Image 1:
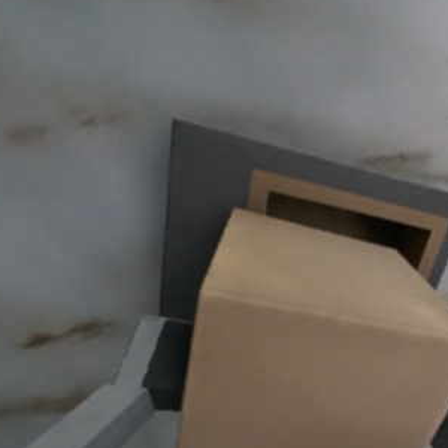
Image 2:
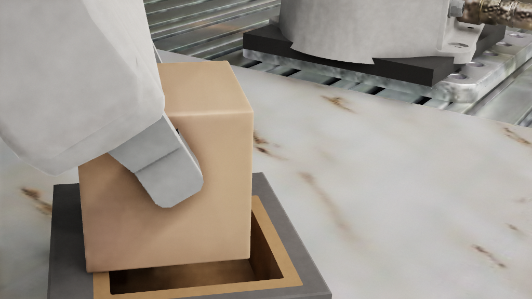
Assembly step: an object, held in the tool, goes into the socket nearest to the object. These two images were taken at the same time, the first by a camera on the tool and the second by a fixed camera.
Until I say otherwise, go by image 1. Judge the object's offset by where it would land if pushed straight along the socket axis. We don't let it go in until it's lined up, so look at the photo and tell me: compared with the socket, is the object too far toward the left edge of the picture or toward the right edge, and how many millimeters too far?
Toward the left edge, 14.1 mm
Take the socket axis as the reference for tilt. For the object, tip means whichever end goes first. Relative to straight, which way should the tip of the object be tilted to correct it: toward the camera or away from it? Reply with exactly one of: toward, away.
away
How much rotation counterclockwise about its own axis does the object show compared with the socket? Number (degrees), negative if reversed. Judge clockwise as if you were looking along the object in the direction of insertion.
-2.2
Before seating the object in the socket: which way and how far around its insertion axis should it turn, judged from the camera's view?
counterclockwise 2.2°
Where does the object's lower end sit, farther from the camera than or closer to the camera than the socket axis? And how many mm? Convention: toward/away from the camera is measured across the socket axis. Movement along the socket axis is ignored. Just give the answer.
2.2 mm farther
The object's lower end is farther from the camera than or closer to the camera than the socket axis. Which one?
Farther
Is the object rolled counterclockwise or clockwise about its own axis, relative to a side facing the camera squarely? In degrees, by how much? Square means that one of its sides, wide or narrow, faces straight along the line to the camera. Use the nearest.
20.0 degrees clockwise
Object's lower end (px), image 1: (299,301)
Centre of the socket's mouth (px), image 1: (333,287)
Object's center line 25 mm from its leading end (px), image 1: (304,339)
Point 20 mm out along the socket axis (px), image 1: (341,312)
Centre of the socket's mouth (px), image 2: (187,242)
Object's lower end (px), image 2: (164,226)
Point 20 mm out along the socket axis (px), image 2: (187,196)
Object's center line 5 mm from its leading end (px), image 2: (164,215)
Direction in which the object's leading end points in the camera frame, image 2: [-0.02, 0.91, 0.40]
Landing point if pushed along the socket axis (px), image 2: (164,229)
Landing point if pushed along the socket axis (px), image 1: (299,299)
